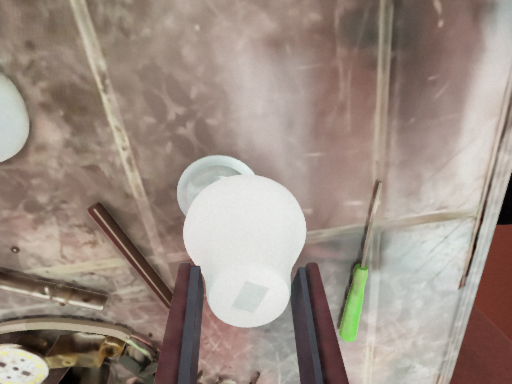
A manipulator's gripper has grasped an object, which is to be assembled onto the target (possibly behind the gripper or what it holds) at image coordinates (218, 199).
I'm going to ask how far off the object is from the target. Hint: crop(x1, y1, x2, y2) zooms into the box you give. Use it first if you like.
crop(110, 110, 310, 310)
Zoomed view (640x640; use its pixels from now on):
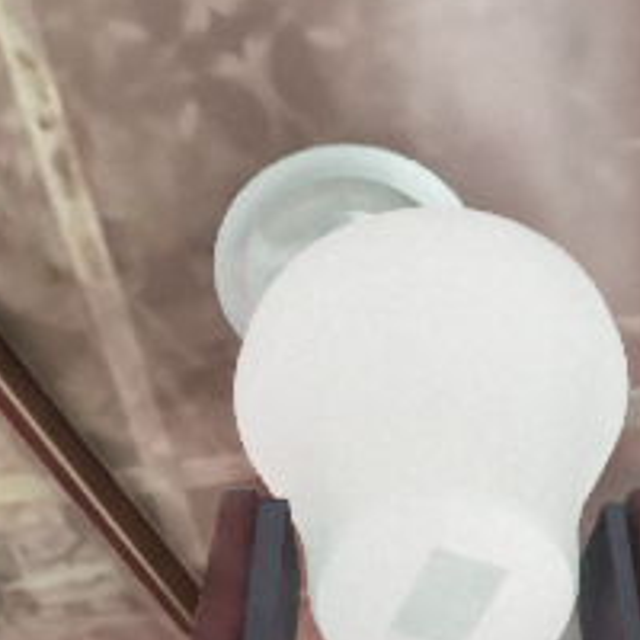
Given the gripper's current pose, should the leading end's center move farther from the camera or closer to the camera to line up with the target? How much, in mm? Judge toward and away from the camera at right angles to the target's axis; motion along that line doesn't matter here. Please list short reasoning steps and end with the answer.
Leading end at [432, 375], target at [348, 286]
Gap along the axis ≈ 29.8 mm
Pushed straight on, it lands at [428, 293]
Its miss has a component of 3.1 px farther from the camera
Scale that way ≈ 4.9 px/mm
Offset = 3.1 / 4.9 = 0.6 mm
So: 0.6 mm closer
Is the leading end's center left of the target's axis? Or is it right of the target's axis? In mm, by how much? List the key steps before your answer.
Leading end at [432, 375], target at [348, 286]
Gap along the axis ≈ 29.8 mm
Pushed straight on, it lands at [428, 293]
Its miss has a component of 80.4 px right
Scale that way ≈ 5.43 px/mm
Offset = 80.4 / 5.43 = 14.8 mm
So: 14.8 mm right
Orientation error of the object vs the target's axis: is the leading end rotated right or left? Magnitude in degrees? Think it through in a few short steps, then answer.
Leading end at [432, 375]
30 mm back along its center line: [439, 502]
If it were straight, that would be at [438, 497]
The difference has a component of 2.2 px right
At about 7.93 px/mm, that's 2.2 / 7.93 = 0.3 mm
Its rear end leans asin(0.3 / 30) = 1° that way, so its leading end points left
So: 1° left
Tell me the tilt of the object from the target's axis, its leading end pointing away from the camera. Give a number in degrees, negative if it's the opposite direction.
-1
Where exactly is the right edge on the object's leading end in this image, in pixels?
[613, 381]
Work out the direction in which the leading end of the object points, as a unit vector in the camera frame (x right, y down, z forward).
[-0.07, -0.42, 0.91]
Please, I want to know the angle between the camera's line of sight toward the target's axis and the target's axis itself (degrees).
25
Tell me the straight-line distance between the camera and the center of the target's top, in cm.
16.9 cm
